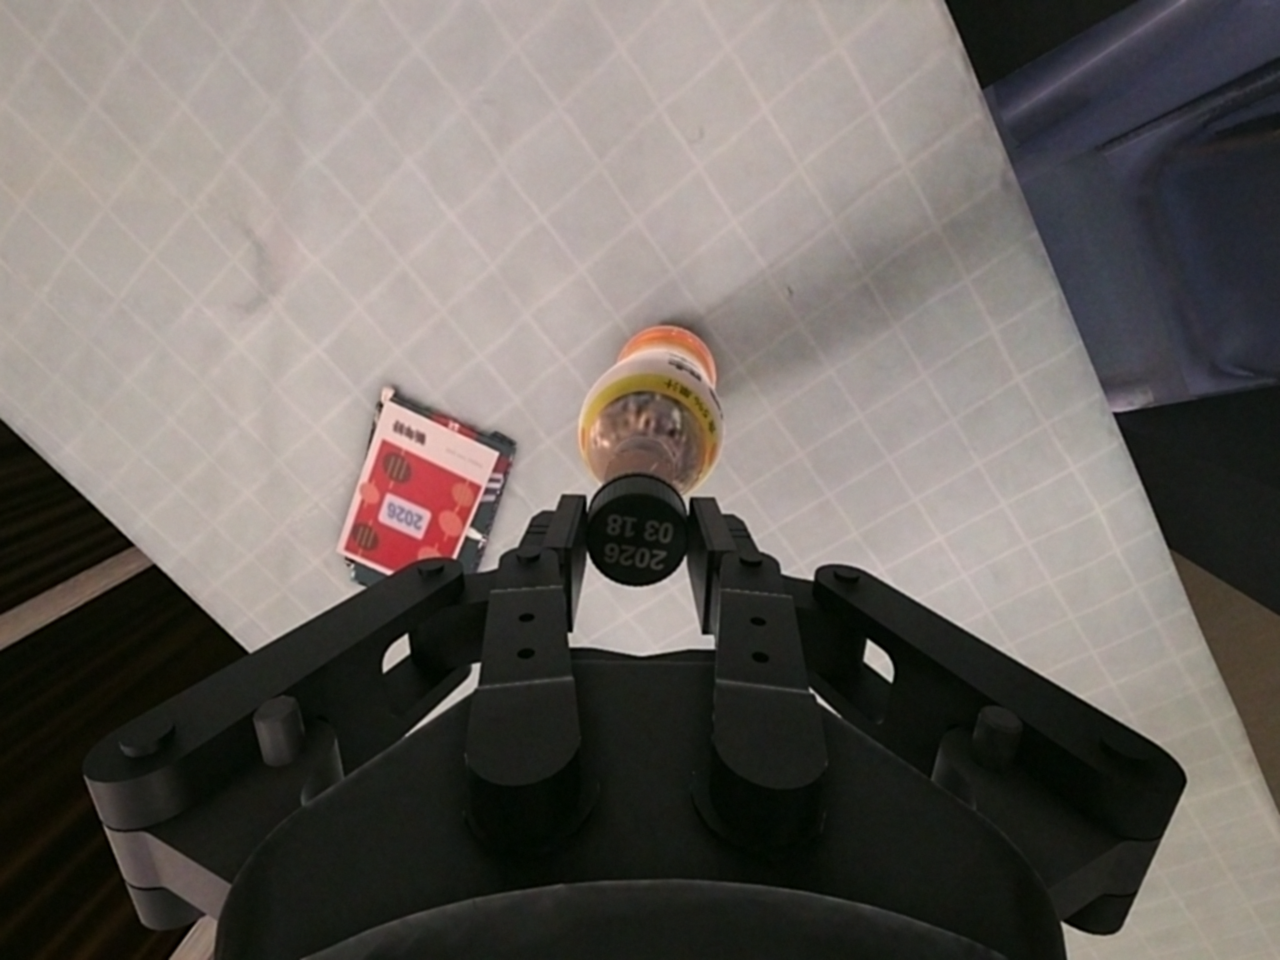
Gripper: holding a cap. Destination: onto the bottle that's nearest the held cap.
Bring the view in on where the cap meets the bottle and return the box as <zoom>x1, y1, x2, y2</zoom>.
<zoom>550, 380, 770, 600</zoom>
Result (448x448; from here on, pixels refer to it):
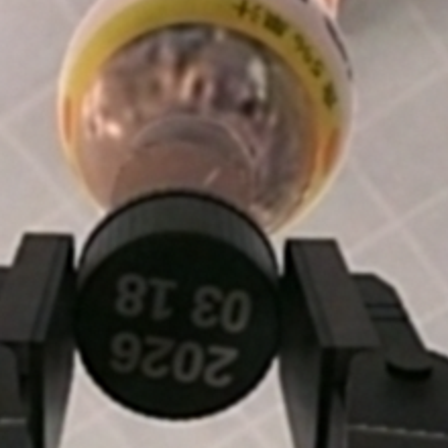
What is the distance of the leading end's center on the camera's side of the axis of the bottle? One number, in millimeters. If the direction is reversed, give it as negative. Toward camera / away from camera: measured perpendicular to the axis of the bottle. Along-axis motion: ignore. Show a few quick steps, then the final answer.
Leading end at (177, 283), bottle at (179, 210)
Gap along the axis ≈ 33.6 mm
Pushed straight on, it lands at (195, 199)
Its miss has a component of 14.2 px nearer to the camera
Scale that way ≈ 5.22 px/mm
Offset = 14.2 / 5.22 = 2.7 mm
=> 2.7
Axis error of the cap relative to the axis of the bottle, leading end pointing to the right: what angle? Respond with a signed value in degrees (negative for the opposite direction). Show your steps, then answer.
Leading end at (177, 283)
10 mm back along its center line: (178, 311)
If it were straight, that would be at (171, 314)
The difference has a component of 6.0 px to the right
At about 7.11 px/mm, that's 6.0 / 7.11 = 0.8 mm
Its rear end leans asin(0.8 / 10) = 5° that way, so its leading end points to the left
=> -5
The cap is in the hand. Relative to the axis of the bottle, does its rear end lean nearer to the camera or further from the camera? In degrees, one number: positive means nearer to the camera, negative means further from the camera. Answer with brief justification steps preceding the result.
If it were straight, the cap would be seen about 27° from end-on
It's seen about 23° from end-on
Its rear end leans 27 - 23 = 4° nearer to the camera, so its leading end points further from the camera
=> 4
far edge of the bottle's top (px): (165, 272)
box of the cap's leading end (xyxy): [75, 185, 280, 375]
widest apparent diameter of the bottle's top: 140 px
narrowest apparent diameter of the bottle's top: 128 px
